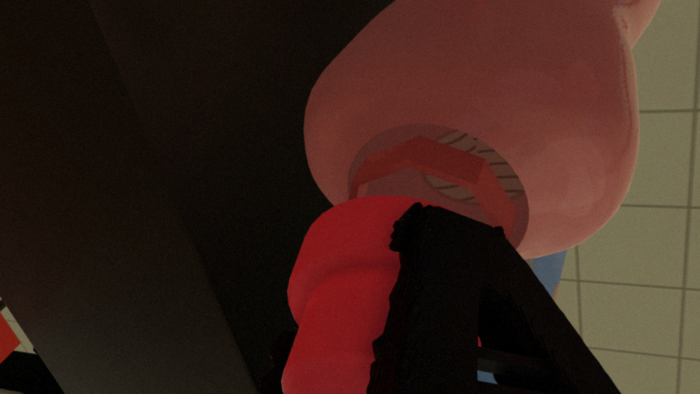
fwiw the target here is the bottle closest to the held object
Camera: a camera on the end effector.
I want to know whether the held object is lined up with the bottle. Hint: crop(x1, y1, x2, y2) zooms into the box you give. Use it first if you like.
crop(230, 84, 540, 394)
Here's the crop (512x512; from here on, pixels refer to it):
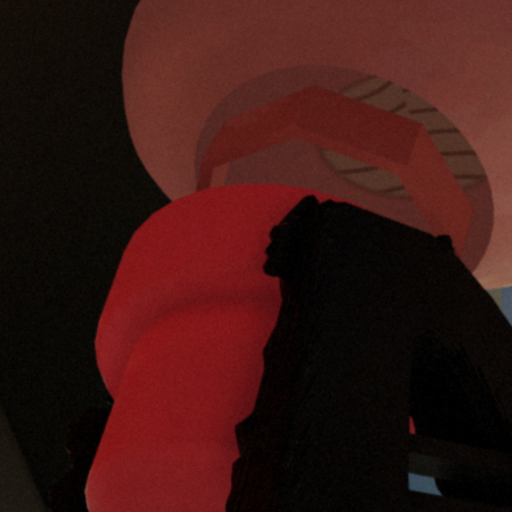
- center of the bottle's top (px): [315, 246]
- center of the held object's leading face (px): [285, 312]
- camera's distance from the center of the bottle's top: 12.1 cm
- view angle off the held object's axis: 49.4°
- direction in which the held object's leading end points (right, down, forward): [0.23, -0.66, 0.71]
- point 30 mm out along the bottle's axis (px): [221, 458]
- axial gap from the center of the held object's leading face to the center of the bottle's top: 6.4 mm
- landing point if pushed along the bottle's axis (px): [302, 273]

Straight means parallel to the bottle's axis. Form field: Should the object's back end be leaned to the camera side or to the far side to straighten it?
The back end should be leaned 2.7° to the camera side.

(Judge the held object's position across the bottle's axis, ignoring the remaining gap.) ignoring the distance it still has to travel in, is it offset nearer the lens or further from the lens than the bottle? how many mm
further from the lens, 4.6 mm

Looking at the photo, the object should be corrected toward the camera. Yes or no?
Yes

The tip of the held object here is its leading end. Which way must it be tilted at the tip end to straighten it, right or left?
right

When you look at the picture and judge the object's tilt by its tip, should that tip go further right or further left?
The tip should go further right.
